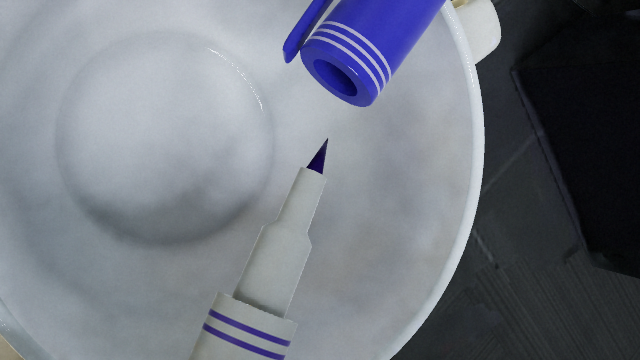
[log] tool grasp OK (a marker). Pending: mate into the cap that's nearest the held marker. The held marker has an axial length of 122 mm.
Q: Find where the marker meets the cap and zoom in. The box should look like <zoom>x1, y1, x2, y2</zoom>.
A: <zoom>150, 0, 450, 300</zoom>
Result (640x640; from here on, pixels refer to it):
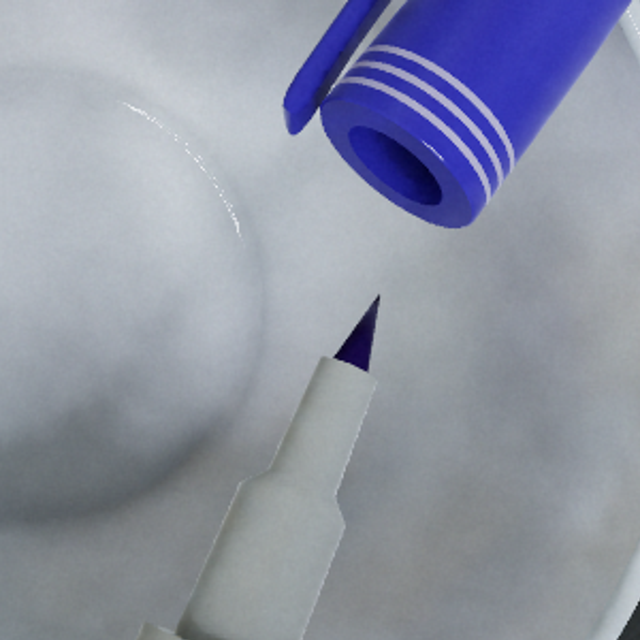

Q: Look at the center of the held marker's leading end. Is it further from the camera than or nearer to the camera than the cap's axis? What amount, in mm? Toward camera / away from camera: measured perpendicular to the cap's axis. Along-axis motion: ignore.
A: 3 mm nearer

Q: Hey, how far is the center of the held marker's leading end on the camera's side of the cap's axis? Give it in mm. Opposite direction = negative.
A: +3

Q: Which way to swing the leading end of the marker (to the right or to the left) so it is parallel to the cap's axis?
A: right

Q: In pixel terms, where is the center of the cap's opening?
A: [395, 166]

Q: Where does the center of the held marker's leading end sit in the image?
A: [381, 290]

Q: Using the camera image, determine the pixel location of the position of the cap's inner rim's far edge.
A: [384, 182]

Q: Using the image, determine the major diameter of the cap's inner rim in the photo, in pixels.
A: 117

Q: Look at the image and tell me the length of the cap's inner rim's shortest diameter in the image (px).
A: 41

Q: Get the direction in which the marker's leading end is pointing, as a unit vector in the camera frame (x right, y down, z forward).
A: [0.37, -0.91, 0.20]

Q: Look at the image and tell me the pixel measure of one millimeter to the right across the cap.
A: 10.6

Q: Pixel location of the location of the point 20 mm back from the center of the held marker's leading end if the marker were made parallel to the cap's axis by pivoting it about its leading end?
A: [247, 465]

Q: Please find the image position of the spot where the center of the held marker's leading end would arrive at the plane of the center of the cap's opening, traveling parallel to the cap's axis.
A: [452, 197]
